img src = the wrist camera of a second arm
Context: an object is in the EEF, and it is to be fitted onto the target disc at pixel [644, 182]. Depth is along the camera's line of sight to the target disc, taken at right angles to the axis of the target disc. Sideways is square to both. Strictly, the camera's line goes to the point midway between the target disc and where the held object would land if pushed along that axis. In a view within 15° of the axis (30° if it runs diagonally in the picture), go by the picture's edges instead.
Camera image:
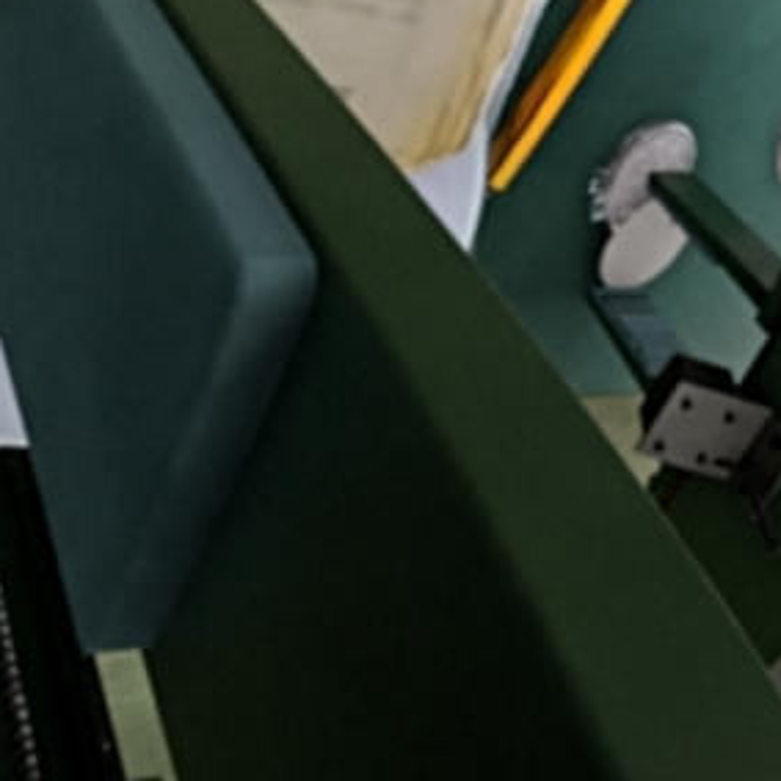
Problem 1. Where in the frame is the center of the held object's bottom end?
(643, 237)

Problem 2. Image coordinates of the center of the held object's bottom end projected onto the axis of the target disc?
(648, 185)

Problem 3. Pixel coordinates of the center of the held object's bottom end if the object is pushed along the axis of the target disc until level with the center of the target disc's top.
(640, 233)

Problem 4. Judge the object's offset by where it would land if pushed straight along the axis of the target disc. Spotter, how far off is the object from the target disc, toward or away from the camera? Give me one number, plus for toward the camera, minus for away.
-20.7 mm

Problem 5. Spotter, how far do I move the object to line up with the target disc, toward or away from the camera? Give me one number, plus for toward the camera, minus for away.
+20.7 mm

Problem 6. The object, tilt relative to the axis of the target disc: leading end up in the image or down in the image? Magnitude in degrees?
up, 1 deg

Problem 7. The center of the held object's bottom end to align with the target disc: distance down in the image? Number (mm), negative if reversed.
-13.2
